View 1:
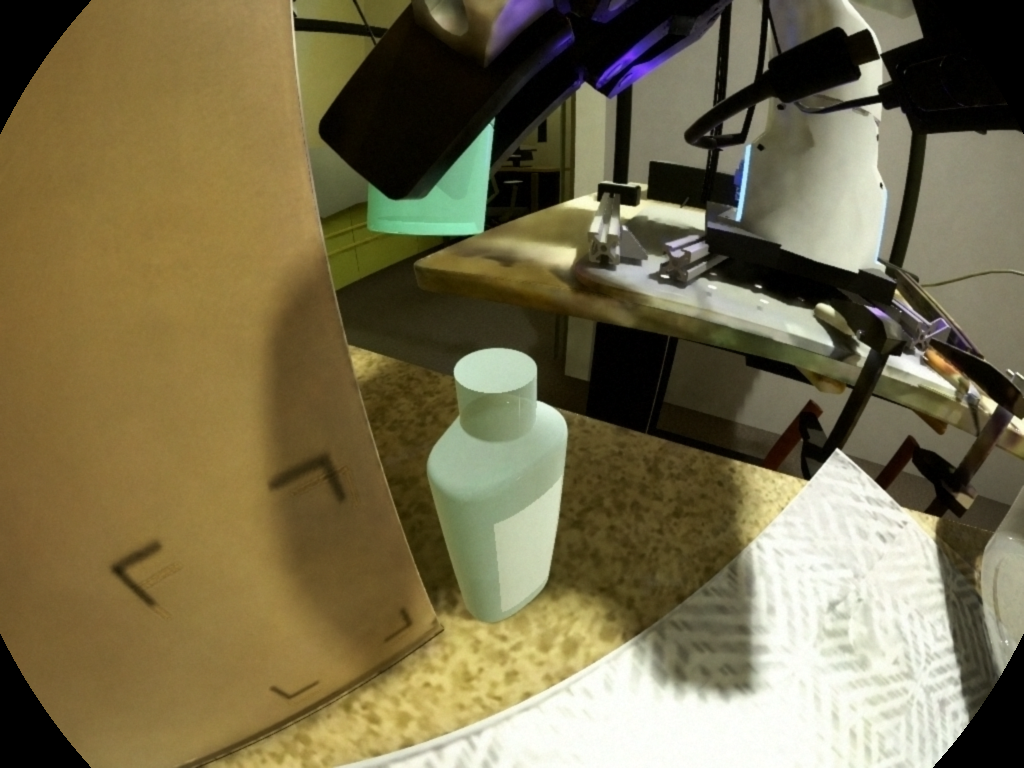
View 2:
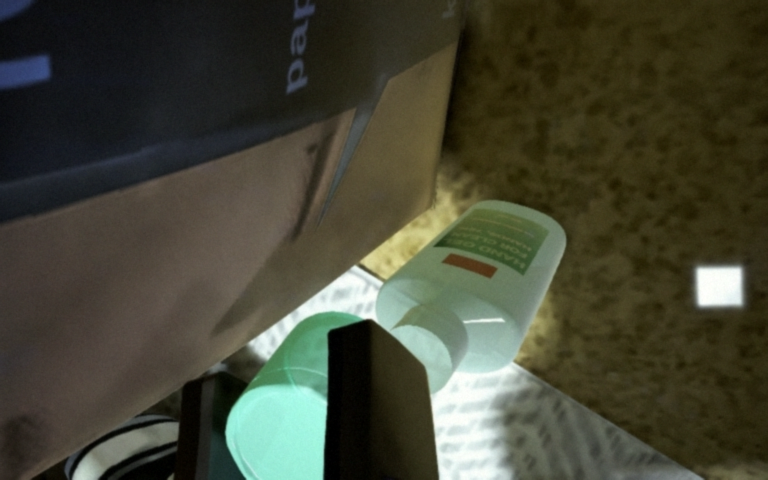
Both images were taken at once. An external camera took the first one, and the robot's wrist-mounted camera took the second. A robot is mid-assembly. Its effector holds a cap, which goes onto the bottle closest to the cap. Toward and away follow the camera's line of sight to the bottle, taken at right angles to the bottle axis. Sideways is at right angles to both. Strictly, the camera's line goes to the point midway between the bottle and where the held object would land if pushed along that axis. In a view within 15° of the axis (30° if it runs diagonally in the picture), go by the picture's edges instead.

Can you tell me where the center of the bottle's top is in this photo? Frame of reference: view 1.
(495, 368)

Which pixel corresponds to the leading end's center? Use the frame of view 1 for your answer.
(425, 229)

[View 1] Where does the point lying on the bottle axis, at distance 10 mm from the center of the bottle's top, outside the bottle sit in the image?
(493, 325)

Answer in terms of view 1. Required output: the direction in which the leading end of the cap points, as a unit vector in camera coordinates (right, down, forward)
[-0.10, 0.88, 0.46]

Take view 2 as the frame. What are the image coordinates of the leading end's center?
(340, 365)

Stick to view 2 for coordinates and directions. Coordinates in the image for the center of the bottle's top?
(414, 361)

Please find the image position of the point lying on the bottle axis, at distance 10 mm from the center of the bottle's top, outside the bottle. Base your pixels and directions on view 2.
(398, 382)

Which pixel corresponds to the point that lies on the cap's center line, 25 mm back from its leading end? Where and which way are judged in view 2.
(294, 446)

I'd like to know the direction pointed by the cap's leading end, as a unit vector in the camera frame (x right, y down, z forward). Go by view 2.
[0.22, -0.33, 0.92]

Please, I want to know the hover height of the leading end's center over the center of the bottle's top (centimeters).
2.90 cm

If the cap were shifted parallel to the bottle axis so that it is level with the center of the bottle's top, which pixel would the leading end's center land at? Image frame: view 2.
(398, 306)

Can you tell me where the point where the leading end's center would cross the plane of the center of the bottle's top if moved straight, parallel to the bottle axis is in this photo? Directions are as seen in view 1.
(439, 358)

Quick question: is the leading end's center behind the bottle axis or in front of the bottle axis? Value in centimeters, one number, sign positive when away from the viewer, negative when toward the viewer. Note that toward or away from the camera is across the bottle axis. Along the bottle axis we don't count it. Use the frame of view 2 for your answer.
-0.81

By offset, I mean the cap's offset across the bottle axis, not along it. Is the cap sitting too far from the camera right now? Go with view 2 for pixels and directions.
No

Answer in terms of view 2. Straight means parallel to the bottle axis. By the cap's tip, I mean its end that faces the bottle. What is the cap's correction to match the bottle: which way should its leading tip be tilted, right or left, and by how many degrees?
Right, 9 degrees

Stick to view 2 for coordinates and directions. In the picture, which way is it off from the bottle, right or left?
left

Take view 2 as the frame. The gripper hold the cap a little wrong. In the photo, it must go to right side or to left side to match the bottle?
Right side

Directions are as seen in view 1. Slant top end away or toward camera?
toward

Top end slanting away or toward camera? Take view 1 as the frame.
away
